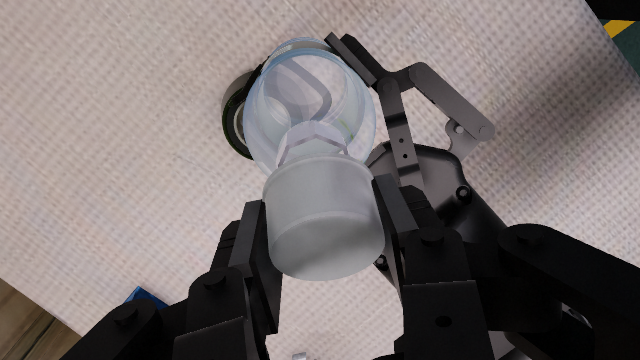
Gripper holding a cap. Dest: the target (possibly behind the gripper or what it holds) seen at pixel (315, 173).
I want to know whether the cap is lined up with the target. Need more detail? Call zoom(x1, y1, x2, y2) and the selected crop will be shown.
zoom(210, 110, 380, 280)
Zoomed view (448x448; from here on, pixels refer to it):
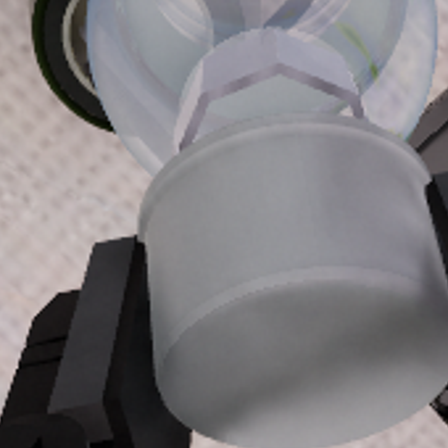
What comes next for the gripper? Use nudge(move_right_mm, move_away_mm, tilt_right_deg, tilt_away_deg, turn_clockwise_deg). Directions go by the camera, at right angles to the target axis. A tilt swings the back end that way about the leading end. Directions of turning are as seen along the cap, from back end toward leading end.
nudge(-0.3, -0.5, -2, -27, 0)
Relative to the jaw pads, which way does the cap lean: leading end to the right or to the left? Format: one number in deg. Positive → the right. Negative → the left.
0
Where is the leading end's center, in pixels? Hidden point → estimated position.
(287, 217)
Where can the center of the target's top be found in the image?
(278, 167)
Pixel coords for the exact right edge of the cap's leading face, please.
(434, 196)
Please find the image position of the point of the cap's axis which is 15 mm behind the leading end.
(303, 323)
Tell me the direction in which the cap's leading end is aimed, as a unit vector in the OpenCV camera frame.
[-0.12, -0.73, 0.67]
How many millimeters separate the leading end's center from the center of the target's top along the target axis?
15.2 mm
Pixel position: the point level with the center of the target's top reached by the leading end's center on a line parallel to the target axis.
(281, 171)
